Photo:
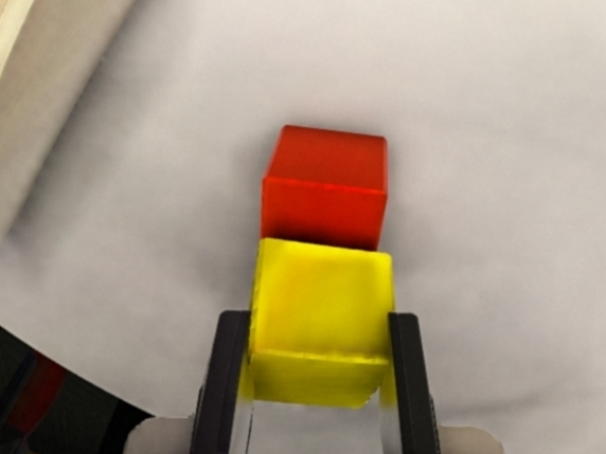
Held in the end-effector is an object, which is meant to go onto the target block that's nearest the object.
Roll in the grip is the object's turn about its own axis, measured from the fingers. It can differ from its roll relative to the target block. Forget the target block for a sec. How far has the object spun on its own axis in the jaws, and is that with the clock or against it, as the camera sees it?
10 degrees with the clock
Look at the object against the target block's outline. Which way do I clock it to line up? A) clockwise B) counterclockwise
B
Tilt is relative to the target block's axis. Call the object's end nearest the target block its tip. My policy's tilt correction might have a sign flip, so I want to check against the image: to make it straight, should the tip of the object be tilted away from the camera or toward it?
The tip should be tilted away from the camera.
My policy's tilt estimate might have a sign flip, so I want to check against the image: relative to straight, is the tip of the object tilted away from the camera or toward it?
The tip is tilted toward the camera.
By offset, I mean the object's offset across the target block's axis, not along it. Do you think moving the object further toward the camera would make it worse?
No
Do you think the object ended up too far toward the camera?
No
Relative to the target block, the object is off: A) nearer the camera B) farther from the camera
B
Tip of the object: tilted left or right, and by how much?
Left by 7°
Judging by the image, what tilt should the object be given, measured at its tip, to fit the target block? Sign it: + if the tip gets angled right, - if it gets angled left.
7°
